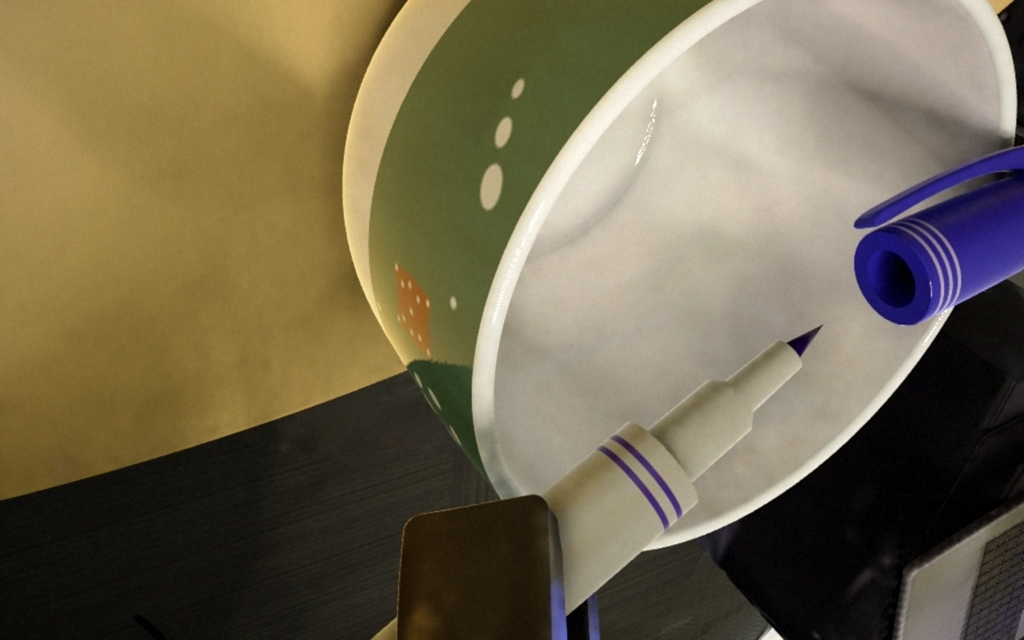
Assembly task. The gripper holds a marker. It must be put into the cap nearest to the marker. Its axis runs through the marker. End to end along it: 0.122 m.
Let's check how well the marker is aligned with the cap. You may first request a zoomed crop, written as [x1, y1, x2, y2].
[564, 60, 1024, 520]
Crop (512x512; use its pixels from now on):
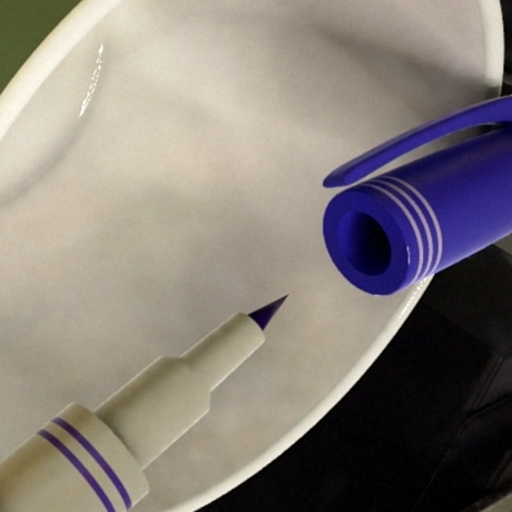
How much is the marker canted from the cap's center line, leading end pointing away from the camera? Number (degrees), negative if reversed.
-9
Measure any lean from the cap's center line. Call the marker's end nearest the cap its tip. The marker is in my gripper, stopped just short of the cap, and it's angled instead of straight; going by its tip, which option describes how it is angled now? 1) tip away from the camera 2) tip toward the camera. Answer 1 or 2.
2
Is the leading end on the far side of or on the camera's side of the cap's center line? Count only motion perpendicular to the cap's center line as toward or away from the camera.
camera's side
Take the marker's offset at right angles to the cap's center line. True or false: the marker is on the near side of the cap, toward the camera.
True
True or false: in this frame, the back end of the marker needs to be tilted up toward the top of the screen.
True
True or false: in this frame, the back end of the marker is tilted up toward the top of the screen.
False
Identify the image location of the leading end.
[289, 293]
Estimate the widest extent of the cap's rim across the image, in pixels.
70 px
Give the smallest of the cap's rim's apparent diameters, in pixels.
47 px
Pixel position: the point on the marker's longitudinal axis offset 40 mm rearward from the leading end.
[81, 471]
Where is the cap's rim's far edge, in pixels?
[343, 253]
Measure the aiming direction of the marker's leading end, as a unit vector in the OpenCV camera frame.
[0.77, -0.60, 0.19]
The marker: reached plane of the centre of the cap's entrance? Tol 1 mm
no
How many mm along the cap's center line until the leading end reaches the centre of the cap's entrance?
22.7 mm
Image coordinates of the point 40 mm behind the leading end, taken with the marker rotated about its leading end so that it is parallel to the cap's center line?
[54, 403]
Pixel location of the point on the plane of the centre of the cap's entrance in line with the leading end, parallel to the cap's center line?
[406, 238]
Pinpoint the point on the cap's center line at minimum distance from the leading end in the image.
[251, 295]
